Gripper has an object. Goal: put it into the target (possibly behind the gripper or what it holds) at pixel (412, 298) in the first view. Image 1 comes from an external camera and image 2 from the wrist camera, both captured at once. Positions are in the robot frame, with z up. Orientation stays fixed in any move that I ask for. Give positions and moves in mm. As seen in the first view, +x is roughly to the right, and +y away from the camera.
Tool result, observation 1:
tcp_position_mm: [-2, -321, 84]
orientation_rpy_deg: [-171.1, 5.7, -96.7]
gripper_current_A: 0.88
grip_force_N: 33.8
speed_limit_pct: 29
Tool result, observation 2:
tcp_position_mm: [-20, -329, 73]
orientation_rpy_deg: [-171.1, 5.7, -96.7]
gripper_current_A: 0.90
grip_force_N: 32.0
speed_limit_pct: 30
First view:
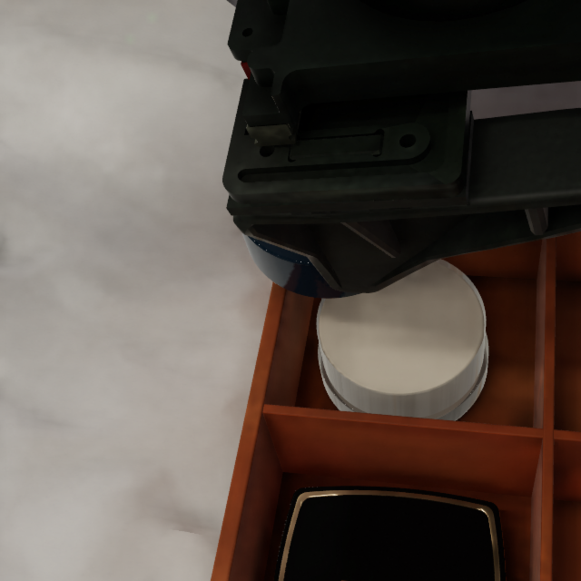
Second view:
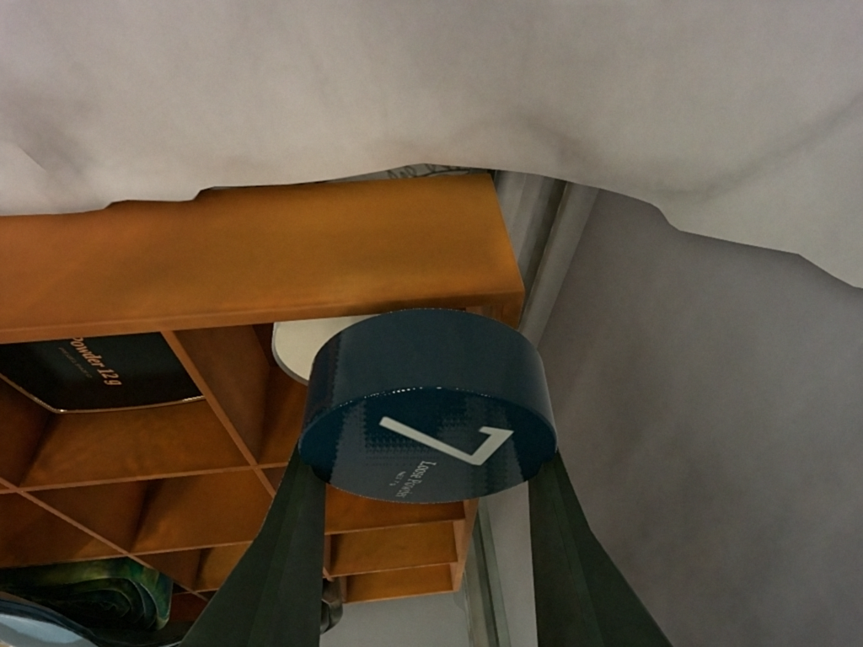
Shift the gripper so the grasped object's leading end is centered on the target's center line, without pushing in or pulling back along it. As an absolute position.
[3, -352, 73]

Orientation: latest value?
[-171.1, 5.7, -96.7]
